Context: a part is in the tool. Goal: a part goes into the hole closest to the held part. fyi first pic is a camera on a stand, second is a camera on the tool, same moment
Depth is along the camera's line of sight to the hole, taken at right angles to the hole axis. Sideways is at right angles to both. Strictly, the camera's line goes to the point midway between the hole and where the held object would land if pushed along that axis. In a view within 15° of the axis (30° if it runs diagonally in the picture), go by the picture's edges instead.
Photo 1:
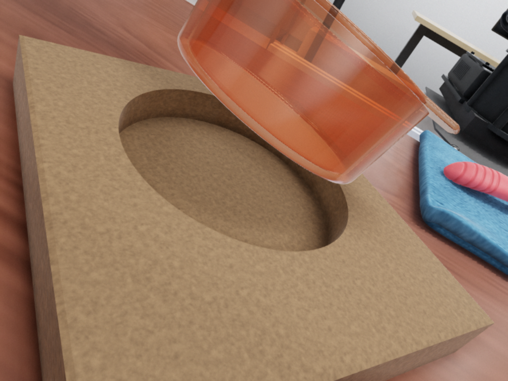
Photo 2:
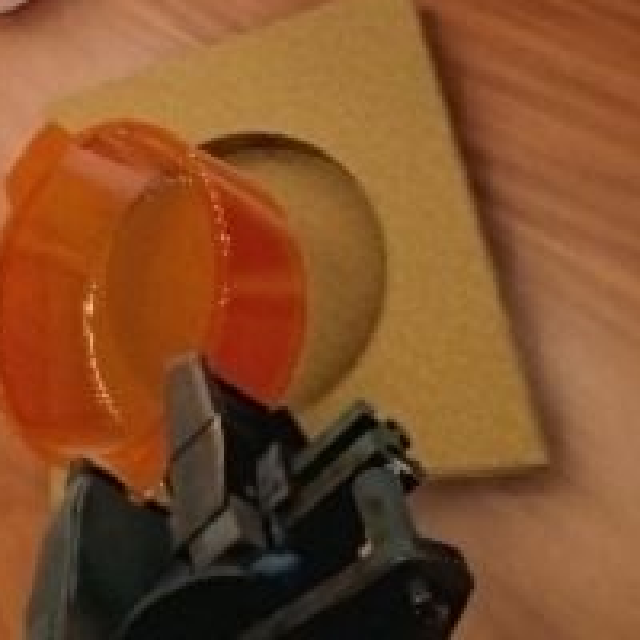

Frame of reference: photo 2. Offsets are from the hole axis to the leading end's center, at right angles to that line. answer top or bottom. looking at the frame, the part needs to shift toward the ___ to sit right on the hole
top
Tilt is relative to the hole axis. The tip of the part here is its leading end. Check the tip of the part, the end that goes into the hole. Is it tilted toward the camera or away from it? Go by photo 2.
Toward the camera
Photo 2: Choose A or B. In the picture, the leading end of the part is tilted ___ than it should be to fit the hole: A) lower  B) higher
B
